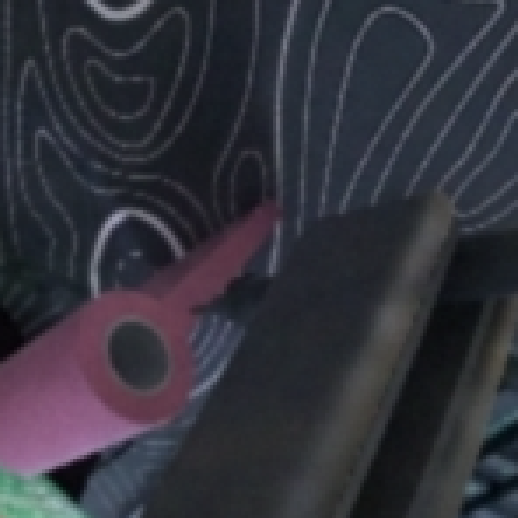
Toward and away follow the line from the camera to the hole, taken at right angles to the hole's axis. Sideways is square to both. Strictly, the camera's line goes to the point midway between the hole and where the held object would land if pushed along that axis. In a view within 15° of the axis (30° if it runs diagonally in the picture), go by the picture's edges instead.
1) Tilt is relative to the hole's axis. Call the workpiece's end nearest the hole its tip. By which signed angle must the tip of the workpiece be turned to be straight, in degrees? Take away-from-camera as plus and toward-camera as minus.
-12°

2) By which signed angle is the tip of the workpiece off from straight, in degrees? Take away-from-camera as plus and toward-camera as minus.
+12°

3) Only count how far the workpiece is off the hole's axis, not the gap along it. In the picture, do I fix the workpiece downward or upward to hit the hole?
Fix it downward in the picture.

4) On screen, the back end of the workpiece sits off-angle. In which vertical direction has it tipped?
Down

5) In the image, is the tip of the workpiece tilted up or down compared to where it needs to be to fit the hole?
up
